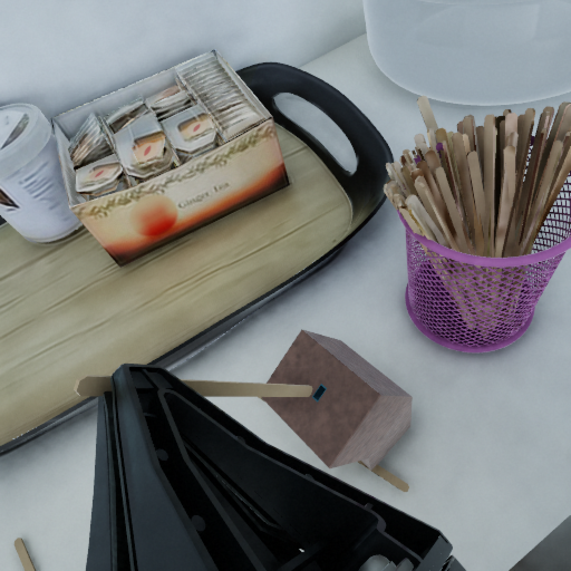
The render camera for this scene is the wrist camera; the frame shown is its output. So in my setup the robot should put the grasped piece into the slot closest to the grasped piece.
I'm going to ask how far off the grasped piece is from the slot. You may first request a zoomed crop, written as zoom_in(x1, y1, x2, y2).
zoom_in(230, 320, 350, 440)
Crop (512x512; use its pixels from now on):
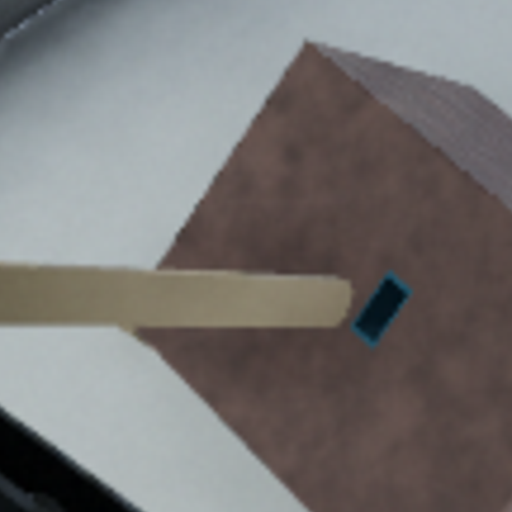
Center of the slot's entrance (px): (381, 309)
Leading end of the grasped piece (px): (344, 302)
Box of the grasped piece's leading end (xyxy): [332, 277, 356, 327]
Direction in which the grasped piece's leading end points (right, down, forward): [0.53, 0.21, 0.82]
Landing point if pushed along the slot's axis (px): (384, 304)
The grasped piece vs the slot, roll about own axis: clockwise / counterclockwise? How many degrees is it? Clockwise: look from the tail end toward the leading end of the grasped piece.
Can't tell exactly from this view: somewhere between 15° counterclockwise and 44° counterclockwise. I'd look again from closer, or from another side.
